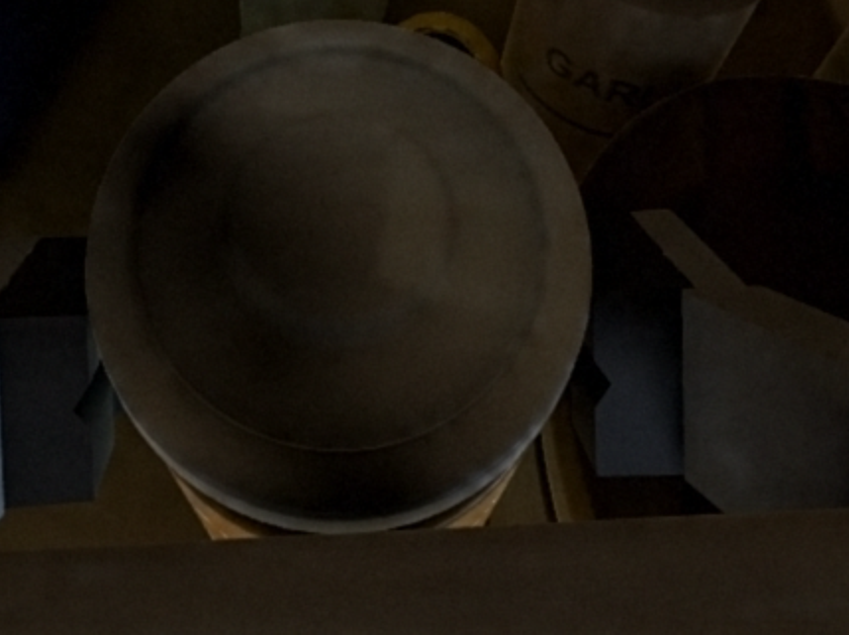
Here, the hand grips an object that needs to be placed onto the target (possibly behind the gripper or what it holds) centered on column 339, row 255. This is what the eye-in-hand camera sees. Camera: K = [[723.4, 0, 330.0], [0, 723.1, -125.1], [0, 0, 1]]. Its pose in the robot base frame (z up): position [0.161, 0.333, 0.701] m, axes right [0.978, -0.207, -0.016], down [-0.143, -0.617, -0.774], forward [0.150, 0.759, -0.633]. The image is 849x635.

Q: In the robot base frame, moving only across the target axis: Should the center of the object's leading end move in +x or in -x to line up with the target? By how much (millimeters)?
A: +x, 0.1 mm

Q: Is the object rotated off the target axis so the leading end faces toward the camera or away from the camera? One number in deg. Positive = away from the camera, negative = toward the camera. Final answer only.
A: -3.6

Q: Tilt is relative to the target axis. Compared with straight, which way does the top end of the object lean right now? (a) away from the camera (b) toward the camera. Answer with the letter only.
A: a

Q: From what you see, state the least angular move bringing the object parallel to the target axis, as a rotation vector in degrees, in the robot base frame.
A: [4, -1, 0]

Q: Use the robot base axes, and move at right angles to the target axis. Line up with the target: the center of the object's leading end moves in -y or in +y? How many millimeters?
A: -y, 0.2 mm

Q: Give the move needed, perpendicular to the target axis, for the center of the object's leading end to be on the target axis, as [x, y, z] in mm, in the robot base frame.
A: [0.1, -0.2, 0.0]

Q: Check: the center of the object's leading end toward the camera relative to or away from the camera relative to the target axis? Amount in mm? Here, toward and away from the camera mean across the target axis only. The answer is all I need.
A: away, 0.2 mm

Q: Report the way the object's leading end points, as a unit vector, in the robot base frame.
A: [-0.02, -0.06, -1.00]

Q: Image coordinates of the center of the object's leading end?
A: (337, 222)

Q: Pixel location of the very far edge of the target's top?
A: (336, 70)

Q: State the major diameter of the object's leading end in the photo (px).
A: 495 px

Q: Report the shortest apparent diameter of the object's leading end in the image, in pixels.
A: 487 px

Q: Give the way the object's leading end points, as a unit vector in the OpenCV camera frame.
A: [0.01, 0.81, 0.58]

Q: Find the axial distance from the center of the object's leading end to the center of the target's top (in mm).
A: 7.4 mm

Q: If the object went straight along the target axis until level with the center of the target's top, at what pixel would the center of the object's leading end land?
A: (338, 254)
